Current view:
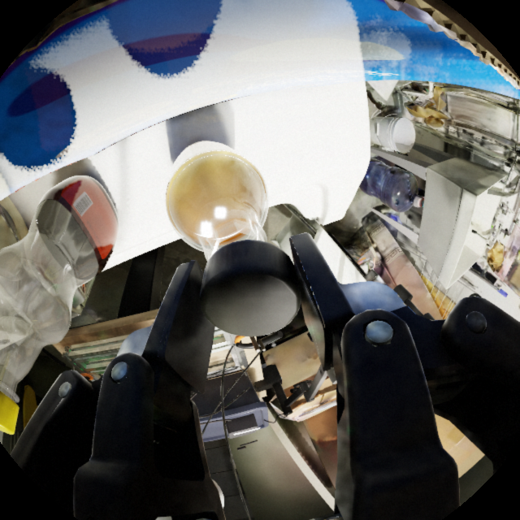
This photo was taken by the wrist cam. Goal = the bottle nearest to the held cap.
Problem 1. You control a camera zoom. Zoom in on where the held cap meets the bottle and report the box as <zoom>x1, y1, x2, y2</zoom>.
<zoom>160, 170, 330, 340</zoom>
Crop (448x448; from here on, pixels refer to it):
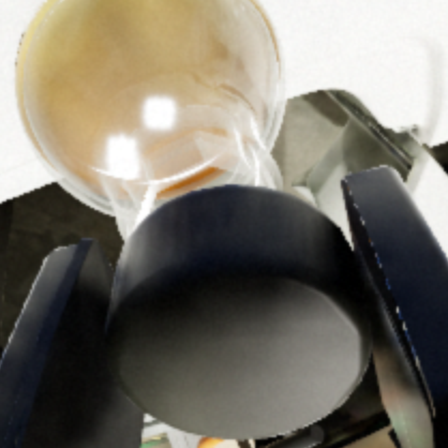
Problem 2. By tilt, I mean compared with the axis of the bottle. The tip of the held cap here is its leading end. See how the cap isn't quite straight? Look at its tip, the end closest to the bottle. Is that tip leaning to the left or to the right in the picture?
Right
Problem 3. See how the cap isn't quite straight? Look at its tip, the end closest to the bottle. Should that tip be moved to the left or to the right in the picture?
Left
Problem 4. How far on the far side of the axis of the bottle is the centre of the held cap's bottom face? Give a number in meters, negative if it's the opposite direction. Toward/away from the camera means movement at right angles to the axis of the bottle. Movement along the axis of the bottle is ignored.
-0.003
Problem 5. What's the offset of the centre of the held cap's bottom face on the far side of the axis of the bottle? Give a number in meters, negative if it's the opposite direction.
-0.003
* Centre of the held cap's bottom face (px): [237, 288]
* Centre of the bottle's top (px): [210, 231]
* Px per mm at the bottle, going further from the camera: 5.4
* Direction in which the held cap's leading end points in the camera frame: [-0.04, -0.58, 0.81]
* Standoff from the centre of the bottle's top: 0.017 m
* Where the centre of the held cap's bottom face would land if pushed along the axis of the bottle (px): [206, 215]
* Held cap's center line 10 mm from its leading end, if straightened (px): [261, 344]
